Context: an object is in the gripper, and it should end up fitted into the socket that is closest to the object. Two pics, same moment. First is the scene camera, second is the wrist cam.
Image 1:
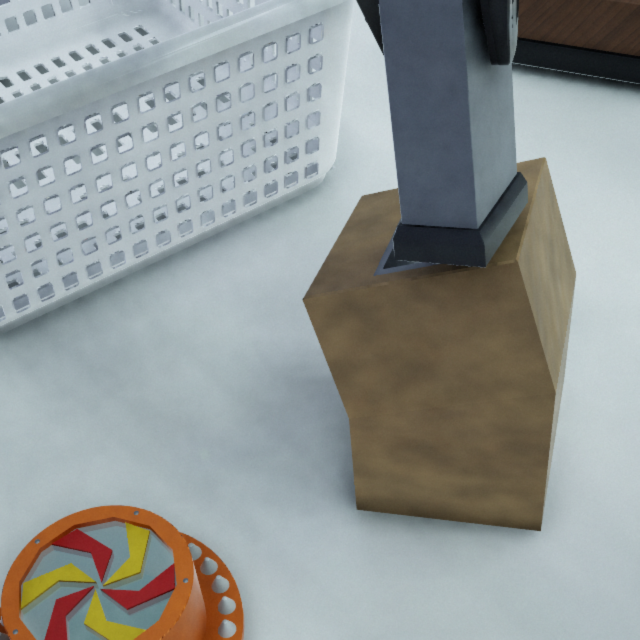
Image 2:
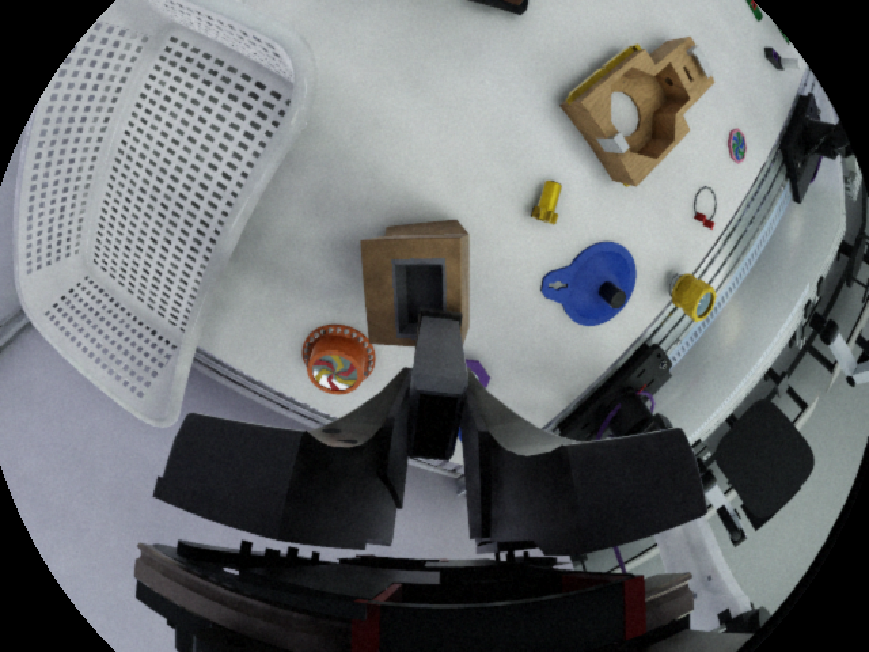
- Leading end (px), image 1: [463, 230]
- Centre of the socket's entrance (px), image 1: [445, 224]
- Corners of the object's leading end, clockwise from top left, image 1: [444, 197], [528, 202], [485, 268], [394, 260]
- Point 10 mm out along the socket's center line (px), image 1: [436, 195]
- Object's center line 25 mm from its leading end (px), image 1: [457, 145]
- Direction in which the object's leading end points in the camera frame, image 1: [0.13, 0.86, 0.49]
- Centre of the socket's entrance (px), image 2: [419, 300]
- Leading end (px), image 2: [436, 341]
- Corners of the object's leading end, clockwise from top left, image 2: [420, 307], [461, 312], [452, 373], [413, 369]
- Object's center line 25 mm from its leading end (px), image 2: [436, 358]
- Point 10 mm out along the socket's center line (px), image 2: [415, 304]
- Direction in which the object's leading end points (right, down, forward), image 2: [0.02, -0.32, 0.95]
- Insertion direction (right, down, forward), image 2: [0.22, -0.33, 0.92]
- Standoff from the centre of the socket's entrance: 7.9 mm
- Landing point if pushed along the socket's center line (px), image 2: [439, 337]
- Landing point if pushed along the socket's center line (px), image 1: [471, 255]

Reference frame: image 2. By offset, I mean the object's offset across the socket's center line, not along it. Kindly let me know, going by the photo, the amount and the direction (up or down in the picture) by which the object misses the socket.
Down, 23.9 mm

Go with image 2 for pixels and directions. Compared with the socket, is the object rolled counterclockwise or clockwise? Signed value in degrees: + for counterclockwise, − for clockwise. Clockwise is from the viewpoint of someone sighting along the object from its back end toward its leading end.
-8

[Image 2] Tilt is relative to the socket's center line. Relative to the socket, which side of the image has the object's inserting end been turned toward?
Left

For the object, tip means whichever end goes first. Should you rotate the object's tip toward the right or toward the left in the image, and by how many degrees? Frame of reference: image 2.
Toward the right, 12°

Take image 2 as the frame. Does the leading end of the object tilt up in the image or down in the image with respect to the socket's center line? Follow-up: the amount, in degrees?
1° down

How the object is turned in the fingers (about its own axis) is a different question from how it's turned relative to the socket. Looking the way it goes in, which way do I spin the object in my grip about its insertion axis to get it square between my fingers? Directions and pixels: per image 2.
Counterclockwise

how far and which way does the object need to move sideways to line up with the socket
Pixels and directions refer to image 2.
12.8 mm left

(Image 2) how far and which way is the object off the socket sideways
12.8 mm right

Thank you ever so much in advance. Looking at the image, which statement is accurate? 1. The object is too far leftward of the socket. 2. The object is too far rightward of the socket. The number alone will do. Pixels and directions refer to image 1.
2

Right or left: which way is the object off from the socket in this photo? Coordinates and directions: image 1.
It's off to the right.
